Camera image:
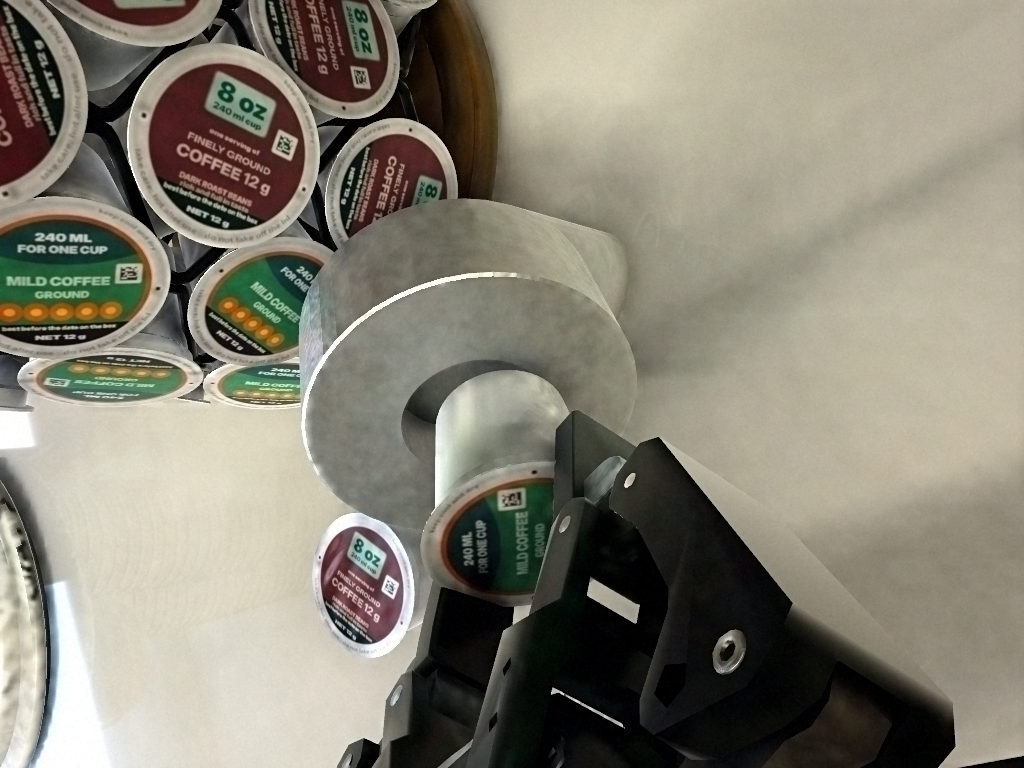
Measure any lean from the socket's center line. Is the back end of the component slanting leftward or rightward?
It slants leftward.
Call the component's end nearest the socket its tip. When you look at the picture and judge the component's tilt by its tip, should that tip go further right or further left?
The tip should go further left.
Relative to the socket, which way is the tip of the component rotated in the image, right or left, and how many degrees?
Right, 3 degrees
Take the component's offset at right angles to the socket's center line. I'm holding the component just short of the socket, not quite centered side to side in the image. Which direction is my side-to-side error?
Rightward.
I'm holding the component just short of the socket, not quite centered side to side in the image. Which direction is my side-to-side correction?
Leftward.
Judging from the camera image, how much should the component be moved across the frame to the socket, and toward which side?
7 mm toward the left
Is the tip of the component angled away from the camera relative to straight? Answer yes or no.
yes
